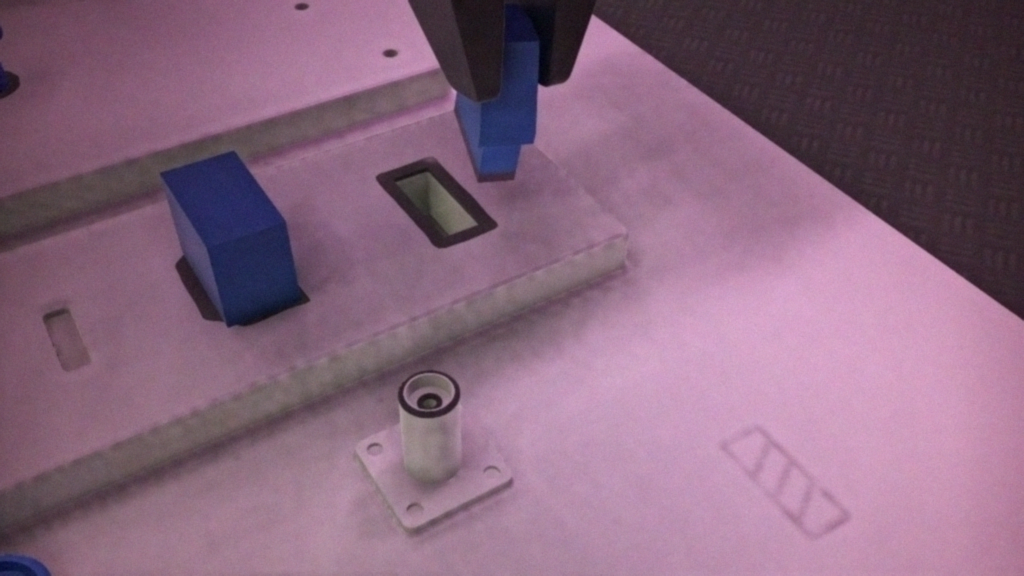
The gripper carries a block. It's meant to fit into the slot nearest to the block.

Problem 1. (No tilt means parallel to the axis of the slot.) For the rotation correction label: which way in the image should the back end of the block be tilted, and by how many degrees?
Left, 7.2°

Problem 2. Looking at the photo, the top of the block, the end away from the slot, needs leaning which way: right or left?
left

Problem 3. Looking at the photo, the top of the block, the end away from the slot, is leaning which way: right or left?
right

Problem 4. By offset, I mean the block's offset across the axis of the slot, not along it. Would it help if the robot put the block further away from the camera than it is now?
No

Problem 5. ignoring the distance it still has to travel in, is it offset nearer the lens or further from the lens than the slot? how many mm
further from the lens, 5.3 mm

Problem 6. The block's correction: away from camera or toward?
Toward the camera.

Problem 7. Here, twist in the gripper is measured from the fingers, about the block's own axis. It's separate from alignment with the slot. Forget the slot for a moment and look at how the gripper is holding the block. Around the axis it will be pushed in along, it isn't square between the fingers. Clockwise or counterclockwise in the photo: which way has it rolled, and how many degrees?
clockwise, 13.6 degrees

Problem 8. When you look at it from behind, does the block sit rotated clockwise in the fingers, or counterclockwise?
clockwise

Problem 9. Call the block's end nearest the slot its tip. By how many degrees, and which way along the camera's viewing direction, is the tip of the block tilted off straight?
8.4° away from the camera

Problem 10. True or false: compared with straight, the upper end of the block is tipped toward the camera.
True

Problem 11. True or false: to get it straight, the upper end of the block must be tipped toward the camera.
False

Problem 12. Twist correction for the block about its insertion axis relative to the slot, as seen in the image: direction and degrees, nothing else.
counterclockwise 16.3°

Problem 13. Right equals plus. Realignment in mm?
-8.6 mm

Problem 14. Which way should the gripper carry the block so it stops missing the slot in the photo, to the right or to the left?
It should carry it to the left.

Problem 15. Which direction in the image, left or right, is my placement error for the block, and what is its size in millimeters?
Right, 8.6 mm
